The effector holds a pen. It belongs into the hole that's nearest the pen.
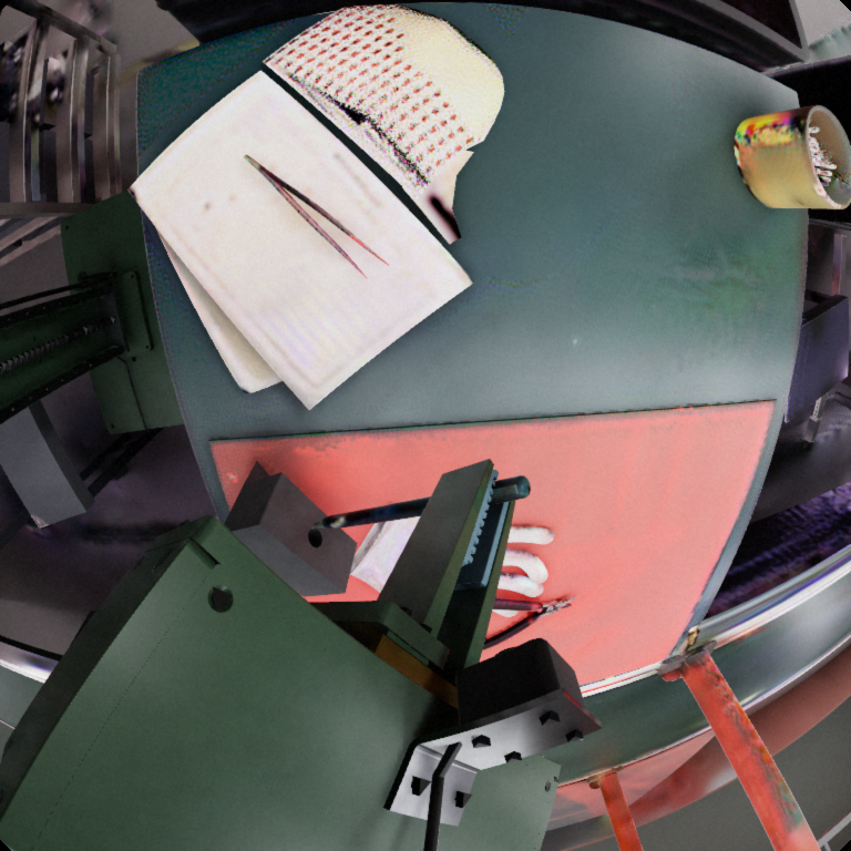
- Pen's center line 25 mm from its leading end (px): x=338, y=521
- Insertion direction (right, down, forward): [-0.87, 0.30, 0.40]

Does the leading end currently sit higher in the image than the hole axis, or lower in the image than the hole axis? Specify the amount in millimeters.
8.0 mm higher
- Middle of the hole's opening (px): x=315, y=537
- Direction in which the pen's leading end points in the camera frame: [-0.74, 0.26, 0.62]
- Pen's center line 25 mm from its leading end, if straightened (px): x=346, y=517
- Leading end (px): x=314, y=524
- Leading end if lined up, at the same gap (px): x=327, y=535

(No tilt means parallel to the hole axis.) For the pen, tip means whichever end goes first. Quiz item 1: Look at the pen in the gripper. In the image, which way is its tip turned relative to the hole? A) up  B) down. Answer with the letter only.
A

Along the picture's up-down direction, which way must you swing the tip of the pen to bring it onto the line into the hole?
Downward

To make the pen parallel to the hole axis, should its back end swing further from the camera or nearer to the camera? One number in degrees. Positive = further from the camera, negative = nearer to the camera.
15

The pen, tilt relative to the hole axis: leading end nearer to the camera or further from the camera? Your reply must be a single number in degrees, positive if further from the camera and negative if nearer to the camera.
15

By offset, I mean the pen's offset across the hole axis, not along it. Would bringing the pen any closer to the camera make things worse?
Yes
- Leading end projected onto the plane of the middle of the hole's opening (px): x=302, y=527
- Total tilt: 15 deg
